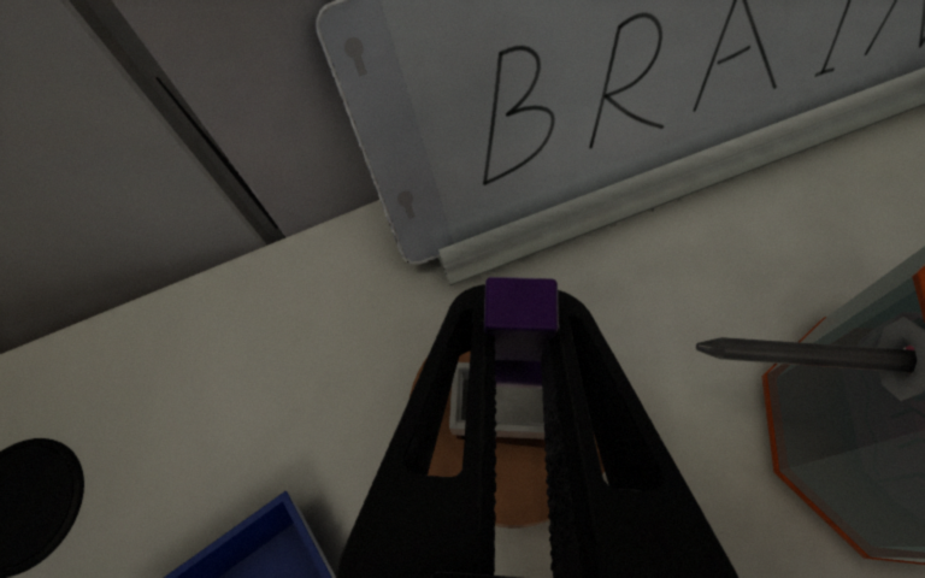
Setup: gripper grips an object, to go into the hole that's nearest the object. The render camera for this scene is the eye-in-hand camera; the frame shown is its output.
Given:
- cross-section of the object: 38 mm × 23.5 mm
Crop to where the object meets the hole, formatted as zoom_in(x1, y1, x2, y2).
zoom_in(300, 230, 600, 530)
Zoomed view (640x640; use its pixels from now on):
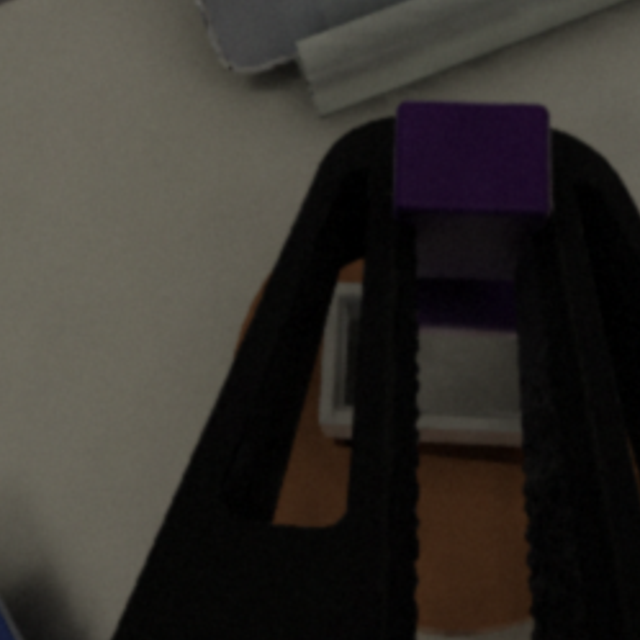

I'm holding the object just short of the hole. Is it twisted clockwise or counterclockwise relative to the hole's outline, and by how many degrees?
Counterclockwise, 4 degrees.

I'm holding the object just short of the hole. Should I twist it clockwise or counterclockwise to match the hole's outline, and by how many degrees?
Clockwise, 4 degrees.

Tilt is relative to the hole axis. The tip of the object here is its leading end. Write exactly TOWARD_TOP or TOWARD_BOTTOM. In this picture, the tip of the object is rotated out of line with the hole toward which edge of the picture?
TOWARD_TOP

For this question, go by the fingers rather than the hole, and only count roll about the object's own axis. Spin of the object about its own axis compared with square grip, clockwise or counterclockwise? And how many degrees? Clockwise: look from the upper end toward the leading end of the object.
counterclockwise, 1°

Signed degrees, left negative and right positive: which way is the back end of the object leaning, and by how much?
+2°

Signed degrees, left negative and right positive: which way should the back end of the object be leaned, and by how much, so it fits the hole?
-2°

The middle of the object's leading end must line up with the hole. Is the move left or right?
right
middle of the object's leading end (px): (438, 374)
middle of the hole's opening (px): (449, 387)
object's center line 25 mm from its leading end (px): (442, 344)
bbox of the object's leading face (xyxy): [324, 304, 550, 447]
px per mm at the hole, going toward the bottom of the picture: 5.6
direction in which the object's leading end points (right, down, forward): [0.04, 0.38, 0.92]

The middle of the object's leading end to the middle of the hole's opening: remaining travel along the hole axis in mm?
Hard to tell when looking along the axis: roughly 0 to 13 mm. A look from the side would help.
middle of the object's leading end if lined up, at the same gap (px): (449, 377)
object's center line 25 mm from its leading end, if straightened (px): (436, 336)
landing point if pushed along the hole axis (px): (438, 383)
